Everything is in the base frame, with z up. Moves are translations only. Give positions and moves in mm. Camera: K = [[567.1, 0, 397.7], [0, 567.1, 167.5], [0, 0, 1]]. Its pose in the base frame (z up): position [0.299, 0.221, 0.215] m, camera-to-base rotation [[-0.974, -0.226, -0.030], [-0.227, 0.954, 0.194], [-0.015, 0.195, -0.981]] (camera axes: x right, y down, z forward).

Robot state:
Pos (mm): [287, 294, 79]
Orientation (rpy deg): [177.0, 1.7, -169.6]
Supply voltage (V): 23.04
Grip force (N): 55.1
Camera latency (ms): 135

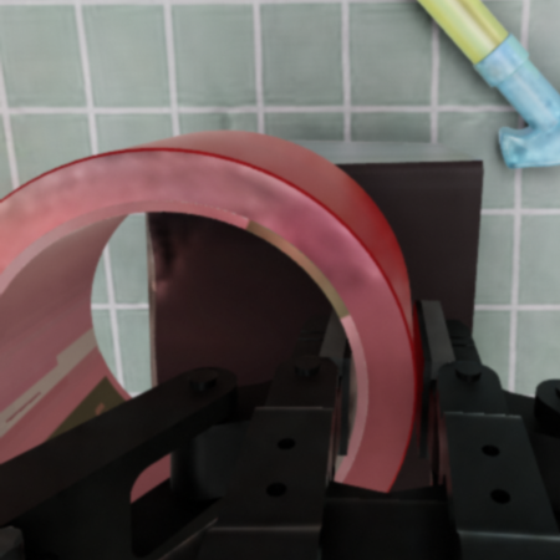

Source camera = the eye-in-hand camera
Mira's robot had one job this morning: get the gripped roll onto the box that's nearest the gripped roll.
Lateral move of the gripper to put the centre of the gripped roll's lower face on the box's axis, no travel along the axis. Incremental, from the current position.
[-24, 9, 0]
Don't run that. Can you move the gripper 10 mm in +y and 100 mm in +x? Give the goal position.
[387, 304, 79]
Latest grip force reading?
55.1 N
